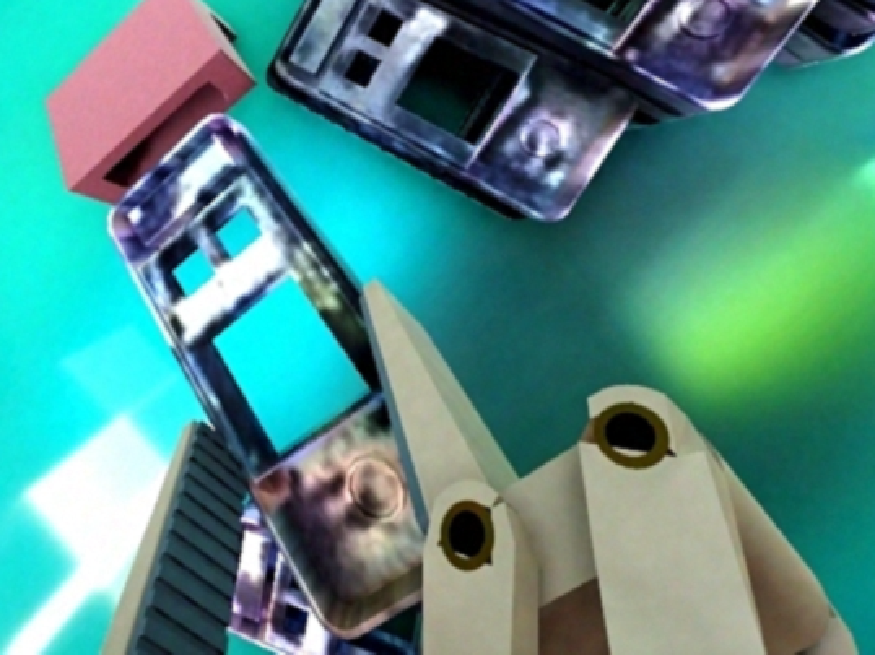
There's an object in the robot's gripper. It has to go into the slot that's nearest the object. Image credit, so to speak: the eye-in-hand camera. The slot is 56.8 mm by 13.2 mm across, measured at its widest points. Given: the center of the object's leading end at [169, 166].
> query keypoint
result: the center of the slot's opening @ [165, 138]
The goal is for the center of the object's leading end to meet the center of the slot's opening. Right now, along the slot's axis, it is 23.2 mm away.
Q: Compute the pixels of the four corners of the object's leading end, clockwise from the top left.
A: [106, 211], [212, 110], [231, 121], [132, 214]
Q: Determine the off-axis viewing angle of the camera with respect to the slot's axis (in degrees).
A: 45
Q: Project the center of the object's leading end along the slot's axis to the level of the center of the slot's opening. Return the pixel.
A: [150, 121]
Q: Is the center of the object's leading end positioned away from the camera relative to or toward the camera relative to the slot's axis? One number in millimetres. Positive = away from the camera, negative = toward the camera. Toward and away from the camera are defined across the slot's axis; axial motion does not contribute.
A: -10.6
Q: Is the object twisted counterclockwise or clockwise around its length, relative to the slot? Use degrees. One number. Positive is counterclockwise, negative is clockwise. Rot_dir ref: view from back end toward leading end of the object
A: 0
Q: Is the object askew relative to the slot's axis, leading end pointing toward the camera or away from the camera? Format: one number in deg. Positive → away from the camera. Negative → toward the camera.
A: -10
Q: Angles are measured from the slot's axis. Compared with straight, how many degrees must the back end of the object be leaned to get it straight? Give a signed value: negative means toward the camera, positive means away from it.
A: -10°
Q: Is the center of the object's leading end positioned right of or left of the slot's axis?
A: Left
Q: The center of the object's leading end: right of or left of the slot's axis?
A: Left
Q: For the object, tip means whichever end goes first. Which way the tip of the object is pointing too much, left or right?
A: It points too much to the left.
